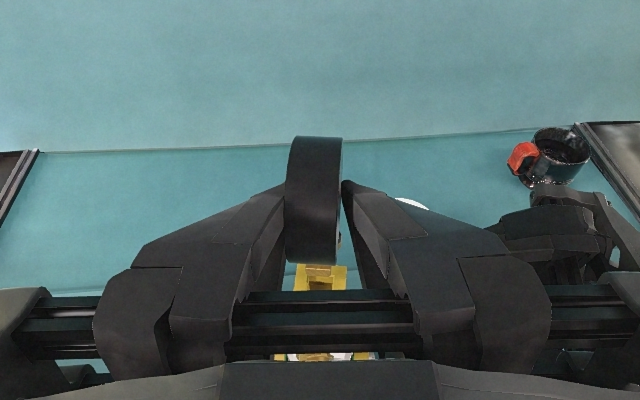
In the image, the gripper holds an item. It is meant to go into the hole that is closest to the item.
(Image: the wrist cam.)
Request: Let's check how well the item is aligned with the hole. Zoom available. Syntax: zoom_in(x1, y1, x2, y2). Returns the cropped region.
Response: zoom_in(270, 200, 380, 310)
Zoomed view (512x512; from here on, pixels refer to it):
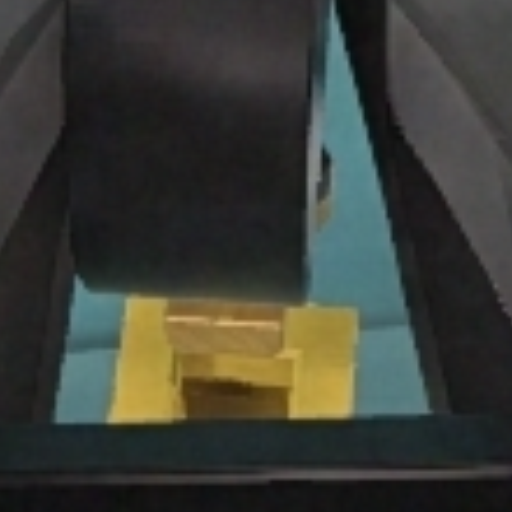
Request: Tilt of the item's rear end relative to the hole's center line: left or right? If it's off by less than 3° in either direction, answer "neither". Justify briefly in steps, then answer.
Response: Leading end at (230, 313)
50 mm back along its center line: (218, 7)
If it were straight, that would be at (232, 15)
The difference has a component of 14.1 px left
At about 11.81 px/mm, that's 14.1 / 11.81 = 1.2 mm
Its rear end leans asin(1.2 / 50) = 1° that way, so its leading end points right
Answer: neither
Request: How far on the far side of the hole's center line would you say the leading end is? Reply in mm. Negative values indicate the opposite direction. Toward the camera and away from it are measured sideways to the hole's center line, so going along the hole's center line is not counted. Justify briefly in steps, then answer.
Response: Leading end at (230, 313), hole at (231, 401)
Gap along the axis ≈ 11.9 mm
Pushed straight in, it lands at (230, 368)
Its miss has a component of 32.7 px away from the camera
Scale that way ≈ 8.25 px/mm
Offset = 32.7 / 8.25 = 4.0 mm
Answer: 4.0
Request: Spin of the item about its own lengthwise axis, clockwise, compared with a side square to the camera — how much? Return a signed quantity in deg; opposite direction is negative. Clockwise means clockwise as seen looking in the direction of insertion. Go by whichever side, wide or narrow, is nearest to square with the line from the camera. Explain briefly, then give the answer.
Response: Across its leading end, its midline runs from (178, 310) to (282, 317)
Square to the camera, that would run from (178, 316) to (282, 311)
So it's rolled about 7° clockwise
Answer: 7
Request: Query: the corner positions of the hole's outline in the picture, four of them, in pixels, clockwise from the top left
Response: (179, 342), (296, 353), (286, 462), (164, 450)
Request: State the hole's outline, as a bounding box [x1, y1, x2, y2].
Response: [164, 342, 296, 462]
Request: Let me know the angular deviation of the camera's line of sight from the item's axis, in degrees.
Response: 31
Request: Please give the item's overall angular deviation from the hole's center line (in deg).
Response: 2
